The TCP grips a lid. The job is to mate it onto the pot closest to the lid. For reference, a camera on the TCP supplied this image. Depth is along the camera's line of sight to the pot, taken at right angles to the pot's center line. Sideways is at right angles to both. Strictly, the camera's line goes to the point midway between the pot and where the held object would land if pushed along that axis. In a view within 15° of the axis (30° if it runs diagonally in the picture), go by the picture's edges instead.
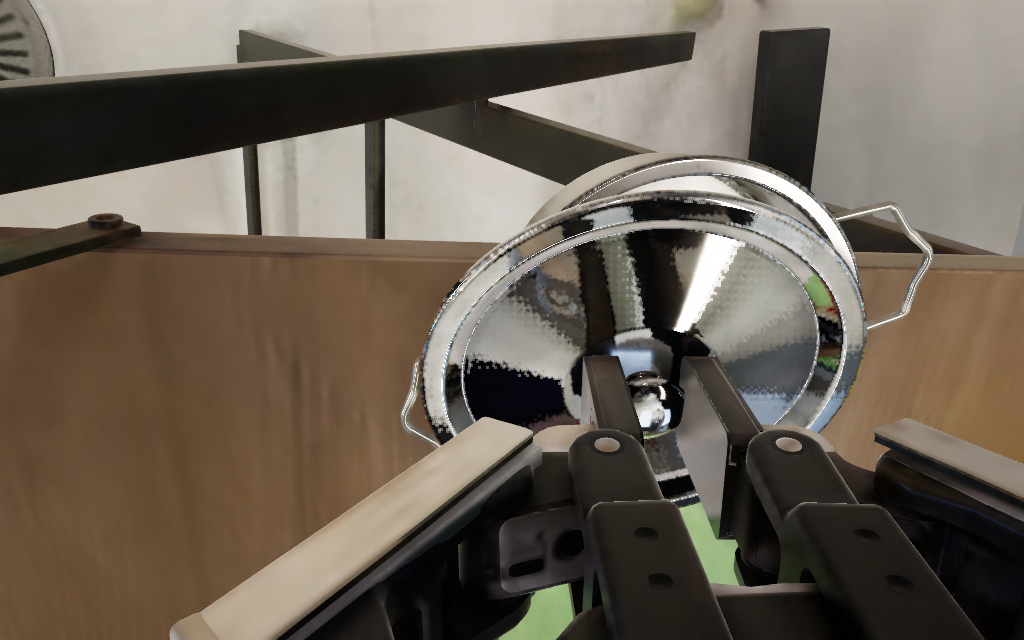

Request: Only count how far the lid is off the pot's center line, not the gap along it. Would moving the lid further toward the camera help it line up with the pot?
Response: No
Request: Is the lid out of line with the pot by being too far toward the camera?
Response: Yes
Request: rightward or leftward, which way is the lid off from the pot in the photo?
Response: leftward
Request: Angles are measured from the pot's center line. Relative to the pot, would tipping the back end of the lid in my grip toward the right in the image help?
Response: Yes
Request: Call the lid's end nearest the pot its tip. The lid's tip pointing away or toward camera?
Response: toward
